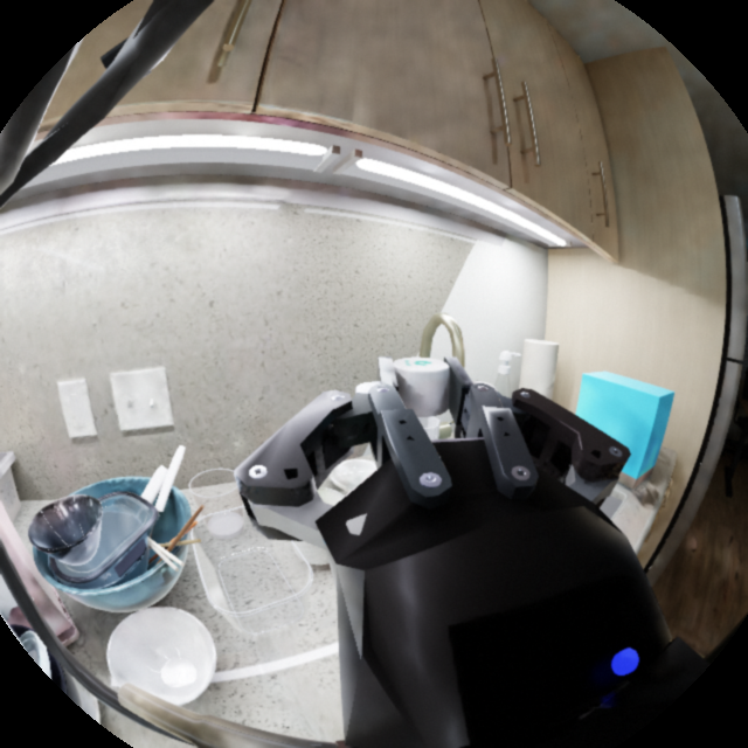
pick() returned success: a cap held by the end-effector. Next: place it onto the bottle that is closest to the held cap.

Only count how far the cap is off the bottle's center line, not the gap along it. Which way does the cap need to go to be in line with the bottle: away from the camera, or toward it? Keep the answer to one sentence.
It needs to go away from the camera.

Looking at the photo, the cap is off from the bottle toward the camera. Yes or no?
Yes

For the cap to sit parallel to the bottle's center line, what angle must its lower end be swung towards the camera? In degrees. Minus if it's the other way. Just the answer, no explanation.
4
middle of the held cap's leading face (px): (418, 405)
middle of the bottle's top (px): (417, 420)
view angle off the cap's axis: 68 degrees
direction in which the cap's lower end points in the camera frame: [-0.01, 0.96, 0.29]
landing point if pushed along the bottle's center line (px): (417, 426)
